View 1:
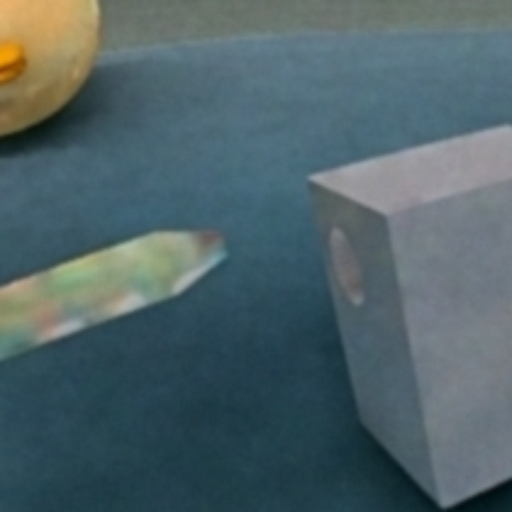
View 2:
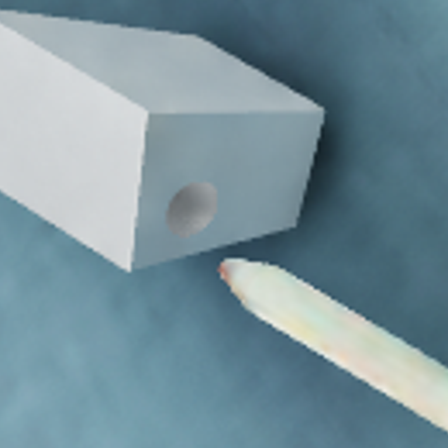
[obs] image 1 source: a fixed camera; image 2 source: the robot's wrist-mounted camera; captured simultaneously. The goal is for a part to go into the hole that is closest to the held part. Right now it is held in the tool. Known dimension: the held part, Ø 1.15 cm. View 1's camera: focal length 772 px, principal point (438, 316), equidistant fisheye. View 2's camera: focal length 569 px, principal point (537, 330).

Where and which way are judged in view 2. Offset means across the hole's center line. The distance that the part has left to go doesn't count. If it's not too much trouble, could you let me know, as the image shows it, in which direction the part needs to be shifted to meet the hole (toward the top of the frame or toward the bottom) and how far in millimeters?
Toward the top of the frame, 7.3 mm
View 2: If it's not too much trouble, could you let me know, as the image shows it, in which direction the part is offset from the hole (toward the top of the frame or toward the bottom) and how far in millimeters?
Toward the bottom of the frame, 7.3 mm
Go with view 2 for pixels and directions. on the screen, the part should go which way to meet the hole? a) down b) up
b
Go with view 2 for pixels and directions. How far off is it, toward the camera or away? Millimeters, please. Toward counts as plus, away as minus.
+8.3 mm
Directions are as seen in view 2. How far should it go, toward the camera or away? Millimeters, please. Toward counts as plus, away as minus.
-8.3 mm
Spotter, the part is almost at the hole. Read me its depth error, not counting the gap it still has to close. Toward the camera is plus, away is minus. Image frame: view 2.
+8.3 mm
